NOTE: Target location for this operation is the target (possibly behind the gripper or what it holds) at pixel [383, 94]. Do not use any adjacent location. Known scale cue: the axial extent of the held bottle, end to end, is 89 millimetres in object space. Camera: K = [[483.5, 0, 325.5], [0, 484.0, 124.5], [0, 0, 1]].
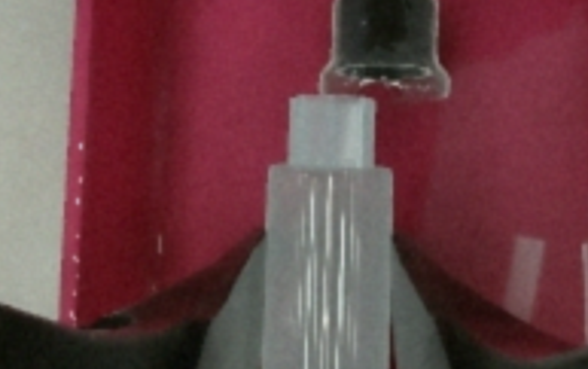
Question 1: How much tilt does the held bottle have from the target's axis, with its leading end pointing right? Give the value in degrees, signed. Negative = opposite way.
0

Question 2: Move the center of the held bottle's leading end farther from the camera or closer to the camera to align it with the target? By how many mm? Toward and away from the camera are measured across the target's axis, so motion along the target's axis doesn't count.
Hard to tell from this view: somewhere between 8 mm closer and 21 mm farther. A closer look or another angle would help.
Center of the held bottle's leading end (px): [332, 99]
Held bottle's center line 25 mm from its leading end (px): [330, 185]
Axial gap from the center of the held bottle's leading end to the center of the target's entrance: 2 mm
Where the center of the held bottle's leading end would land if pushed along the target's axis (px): [332, 92]
